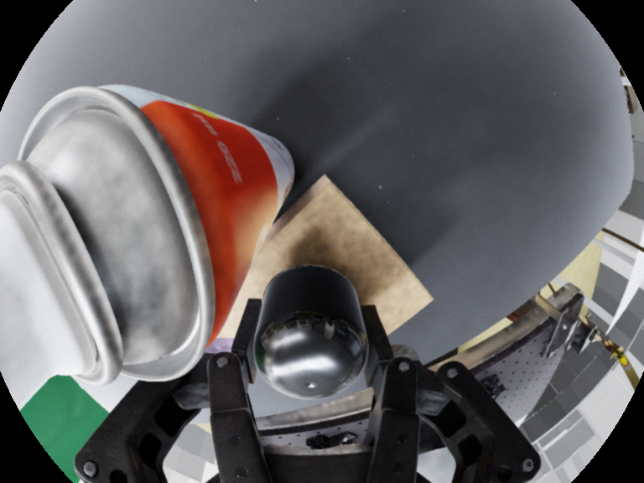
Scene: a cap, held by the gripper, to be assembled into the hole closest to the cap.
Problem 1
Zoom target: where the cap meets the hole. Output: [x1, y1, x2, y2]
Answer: [220, 200, 440, 420]
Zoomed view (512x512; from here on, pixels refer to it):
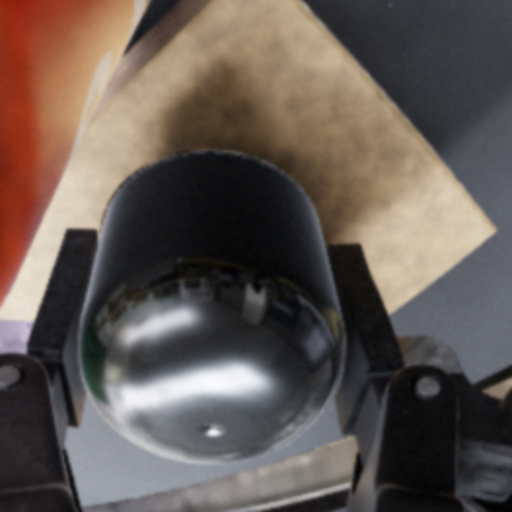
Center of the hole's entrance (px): (208, 246)
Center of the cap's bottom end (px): (211, 246)
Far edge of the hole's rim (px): (209, 324)
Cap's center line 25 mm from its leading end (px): (211, 320)
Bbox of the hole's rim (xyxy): [100, 149, 316, 324]
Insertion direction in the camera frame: [-0.05, -0.36, 0.93]
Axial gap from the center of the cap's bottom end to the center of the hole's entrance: 0.53 cm
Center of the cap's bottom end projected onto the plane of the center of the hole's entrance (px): (211, 234)
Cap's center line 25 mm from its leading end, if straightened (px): (212, 318)
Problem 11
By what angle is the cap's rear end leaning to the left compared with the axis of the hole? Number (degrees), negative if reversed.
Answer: 0.7
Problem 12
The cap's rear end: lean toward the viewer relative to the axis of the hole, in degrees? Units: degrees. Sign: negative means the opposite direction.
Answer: -1.5
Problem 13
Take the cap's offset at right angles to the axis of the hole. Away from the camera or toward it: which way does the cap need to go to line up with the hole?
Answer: away
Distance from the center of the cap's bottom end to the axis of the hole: 0.40 cm
